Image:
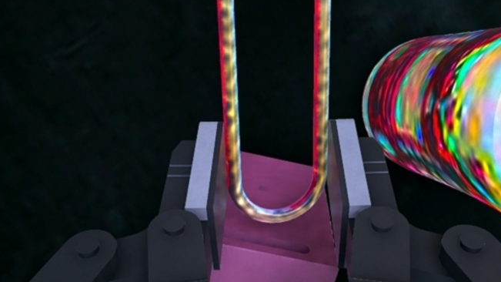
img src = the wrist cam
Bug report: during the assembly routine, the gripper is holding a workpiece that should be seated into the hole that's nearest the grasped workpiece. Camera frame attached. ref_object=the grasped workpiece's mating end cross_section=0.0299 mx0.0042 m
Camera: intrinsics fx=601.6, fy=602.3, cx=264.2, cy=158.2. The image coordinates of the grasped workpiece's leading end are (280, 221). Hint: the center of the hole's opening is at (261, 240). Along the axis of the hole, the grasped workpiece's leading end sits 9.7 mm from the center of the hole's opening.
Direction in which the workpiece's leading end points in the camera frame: [0.05, 0.91, 0.41]
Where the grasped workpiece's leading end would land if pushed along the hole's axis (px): (272, 248)

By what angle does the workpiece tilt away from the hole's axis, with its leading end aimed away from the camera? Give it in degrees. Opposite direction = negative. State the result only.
3.1

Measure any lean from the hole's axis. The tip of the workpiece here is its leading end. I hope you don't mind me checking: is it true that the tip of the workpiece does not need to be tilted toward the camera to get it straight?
No

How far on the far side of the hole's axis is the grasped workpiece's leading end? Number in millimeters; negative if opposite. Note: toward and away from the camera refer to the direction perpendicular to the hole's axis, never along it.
-3

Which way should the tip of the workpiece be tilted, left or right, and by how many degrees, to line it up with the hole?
Left, 15.5 degrees

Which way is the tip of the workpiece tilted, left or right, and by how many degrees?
Right, 15.5 degrees

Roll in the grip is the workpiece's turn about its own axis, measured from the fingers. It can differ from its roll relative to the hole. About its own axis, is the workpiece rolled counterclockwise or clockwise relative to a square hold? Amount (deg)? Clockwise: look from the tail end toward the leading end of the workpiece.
Counterclockwise, 13.1°

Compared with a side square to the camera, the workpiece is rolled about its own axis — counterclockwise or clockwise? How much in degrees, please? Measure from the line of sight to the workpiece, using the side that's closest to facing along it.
Counterclockwise, 12.3°

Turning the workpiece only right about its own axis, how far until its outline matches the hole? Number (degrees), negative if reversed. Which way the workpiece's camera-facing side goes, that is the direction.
-13.4

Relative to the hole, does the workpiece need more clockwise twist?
Yes.
